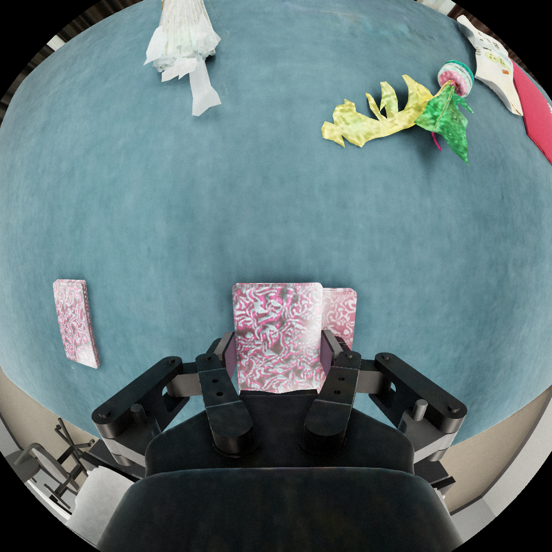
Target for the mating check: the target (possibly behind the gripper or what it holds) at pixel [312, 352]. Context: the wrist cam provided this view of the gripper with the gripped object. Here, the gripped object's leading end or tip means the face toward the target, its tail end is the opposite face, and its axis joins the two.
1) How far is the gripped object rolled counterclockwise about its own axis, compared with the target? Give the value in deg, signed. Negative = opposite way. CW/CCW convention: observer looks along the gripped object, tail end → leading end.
1

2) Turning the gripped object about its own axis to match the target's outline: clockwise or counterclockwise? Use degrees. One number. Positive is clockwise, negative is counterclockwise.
1

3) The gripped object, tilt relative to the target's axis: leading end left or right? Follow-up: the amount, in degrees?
Left, 1°

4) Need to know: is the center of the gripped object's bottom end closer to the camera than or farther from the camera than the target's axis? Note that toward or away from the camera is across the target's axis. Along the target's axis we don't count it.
Closer
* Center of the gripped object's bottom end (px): [278, 348]
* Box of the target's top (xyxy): [271, 290, 357, 400]
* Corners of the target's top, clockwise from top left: [272, 290], [357, 291], [344, 398], [271, 400]
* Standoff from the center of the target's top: 5.2 mm
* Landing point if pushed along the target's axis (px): [278, 345]
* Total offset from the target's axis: 25.9 mm
